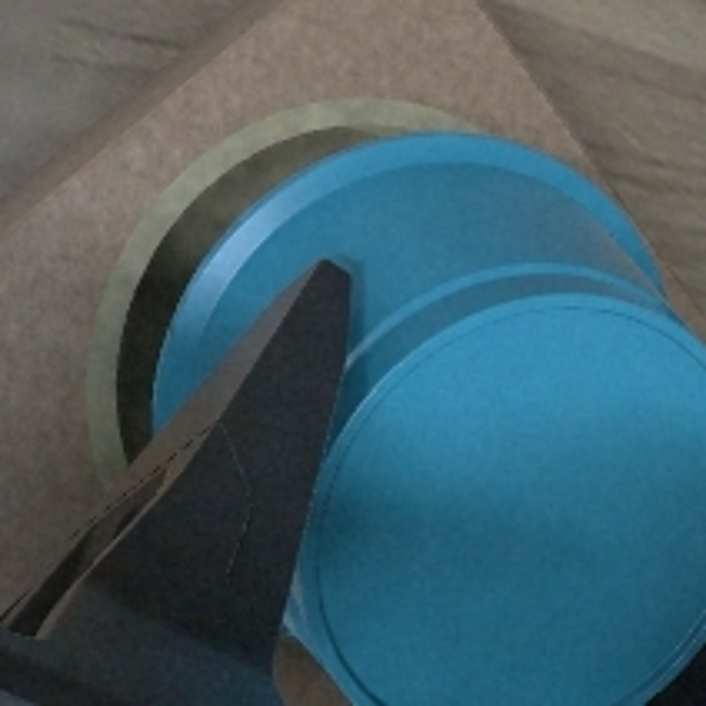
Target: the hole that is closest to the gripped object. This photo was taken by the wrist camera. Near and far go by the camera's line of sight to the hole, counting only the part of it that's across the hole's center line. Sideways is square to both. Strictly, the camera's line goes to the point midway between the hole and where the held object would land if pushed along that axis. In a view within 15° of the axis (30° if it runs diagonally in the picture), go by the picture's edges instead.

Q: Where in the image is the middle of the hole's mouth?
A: (367, 371)
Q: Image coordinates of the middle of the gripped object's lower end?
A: (426, 396)
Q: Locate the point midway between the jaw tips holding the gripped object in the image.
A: (511, 414)
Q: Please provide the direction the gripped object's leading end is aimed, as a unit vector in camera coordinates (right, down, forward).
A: [-0.33, -0.19, 0.92]
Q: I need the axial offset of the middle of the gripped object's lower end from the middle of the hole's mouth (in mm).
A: 26.3
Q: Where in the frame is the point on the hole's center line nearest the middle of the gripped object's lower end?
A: (434, 402)
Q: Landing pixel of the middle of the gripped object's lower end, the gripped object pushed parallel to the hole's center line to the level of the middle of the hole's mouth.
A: (360, 365)
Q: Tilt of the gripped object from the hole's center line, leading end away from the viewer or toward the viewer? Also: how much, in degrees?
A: 0.4° away
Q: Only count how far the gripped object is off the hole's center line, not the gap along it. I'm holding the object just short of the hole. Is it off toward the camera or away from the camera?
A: It's off toward the camera.
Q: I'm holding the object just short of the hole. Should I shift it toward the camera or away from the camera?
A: I should shift it away from the camera.
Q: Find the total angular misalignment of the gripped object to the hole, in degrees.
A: 10.8
